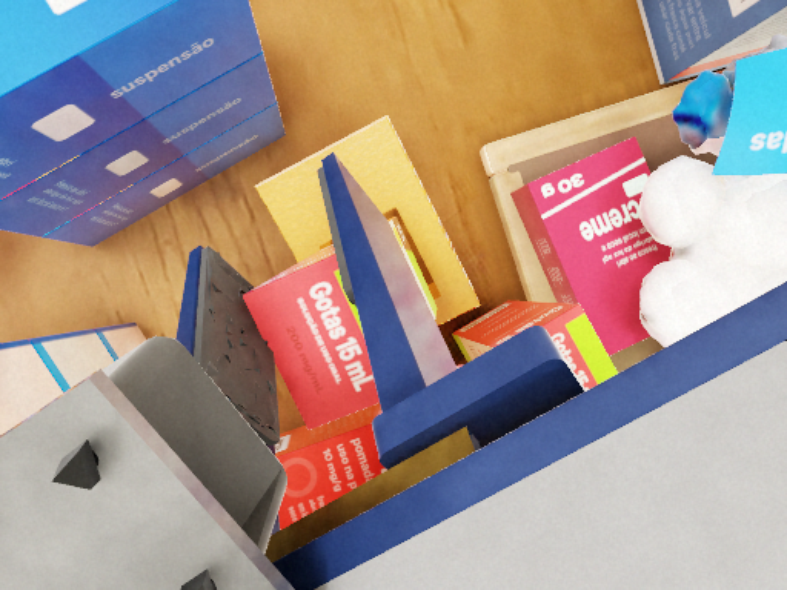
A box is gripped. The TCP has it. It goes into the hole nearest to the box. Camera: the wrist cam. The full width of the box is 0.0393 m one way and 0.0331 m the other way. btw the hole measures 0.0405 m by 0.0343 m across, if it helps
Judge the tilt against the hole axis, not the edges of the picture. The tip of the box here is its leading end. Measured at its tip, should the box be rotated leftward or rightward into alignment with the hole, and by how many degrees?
Leftward, 6°

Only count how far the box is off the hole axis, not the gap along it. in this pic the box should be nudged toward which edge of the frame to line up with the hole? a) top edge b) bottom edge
a

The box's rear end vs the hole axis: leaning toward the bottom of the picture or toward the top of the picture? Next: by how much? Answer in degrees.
5 deg up

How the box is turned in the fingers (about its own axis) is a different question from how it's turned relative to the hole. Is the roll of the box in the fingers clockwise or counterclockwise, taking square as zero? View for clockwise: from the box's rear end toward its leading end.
clockwise

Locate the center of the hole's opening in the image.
(380, 271)

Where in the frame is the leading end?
(378, 279)

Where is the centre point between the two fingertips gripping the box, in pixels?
(291, 239)

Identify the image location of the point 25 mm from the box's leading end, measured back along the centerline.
(369, 292)

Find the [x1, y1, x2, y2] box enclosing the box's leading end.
[319, 215, 437, 340]

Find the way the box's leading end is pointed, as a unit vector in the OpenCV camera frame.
[0.11, -0.20, 0.97]

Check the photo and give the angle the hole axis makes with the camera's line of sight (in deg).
15

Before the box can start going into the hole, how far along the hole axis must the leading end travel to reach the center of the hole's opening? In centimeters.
Unclear from nearly end-on: roughly 0 to 1.8 cm. A side view would settle it.

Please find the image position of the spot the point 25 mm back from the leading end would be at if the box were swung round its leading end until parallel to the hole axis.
(376, 298)

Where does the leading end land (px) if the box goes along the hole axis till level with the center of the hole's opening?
(378, 275)
